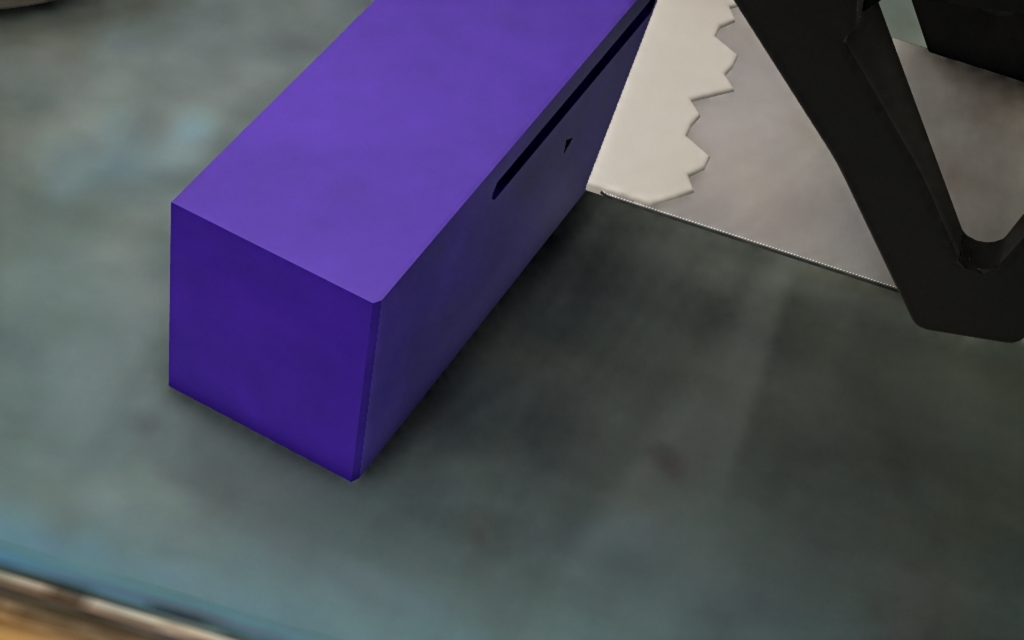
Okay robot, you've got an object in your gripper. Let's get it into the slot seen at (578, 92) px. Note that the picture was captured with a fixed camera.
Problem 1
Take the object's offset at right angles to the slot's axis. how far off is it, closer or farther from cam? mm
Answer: closer, 6 mm
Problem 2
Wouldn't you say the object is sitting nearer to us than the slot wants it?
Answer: Yes
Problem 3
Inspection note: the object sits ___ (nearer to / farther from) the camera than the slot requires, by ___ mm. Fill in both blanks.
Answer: Nearer to, 6 mm
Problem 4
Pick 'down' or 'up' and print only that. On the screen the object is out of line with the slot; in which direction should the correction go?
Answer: down
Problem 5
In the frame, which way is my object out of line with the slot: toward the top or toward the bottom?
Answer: top
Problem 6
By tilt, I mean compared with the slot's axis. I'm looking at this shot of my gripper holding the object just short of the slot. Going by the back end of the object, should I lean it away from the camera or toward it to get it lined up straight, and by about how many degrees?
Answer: Toward the camera, 10.7°
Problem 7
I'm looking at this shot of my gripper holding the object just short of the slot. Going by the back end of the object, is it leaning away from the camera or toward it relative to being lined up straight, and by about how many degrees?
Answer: Away from the camera, 10.7°
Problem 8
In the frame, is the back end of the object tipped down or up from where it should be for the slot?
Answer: up
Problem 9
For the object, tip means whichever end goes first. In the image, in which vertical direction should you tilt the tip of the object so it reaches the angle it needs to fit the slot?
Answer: Up
